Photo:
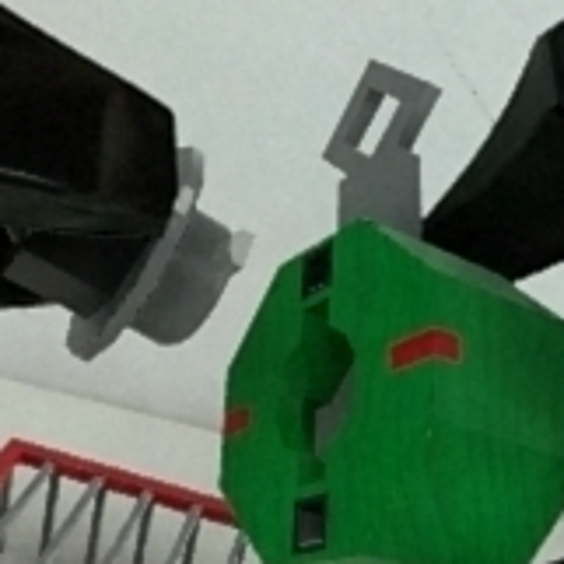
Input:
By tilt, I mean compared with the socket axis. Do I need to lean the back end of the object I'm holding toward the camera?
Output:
Yes.

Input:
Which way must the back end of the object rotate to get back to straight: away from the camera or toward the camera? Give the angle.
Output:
Toward the camera, 9°

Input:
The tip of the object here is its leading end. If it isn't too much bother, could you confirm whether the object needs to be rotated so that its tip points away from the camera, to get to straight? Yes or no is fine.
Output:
Yes

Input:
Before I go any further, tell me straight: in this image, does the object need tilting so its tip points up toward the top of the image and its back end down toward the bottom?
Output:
Yes

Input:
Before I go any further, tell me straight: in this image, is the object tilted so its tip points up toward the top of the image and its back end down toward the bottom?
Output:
No

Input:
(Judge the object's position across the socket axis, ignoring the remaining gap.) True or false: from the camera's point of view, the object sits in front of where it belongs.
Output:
True

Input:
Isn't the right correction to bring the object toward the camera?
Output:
No

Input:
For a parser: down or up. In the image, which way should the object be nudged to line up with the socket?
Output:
down

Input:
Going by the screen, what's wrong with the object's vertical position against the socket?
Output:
It's high
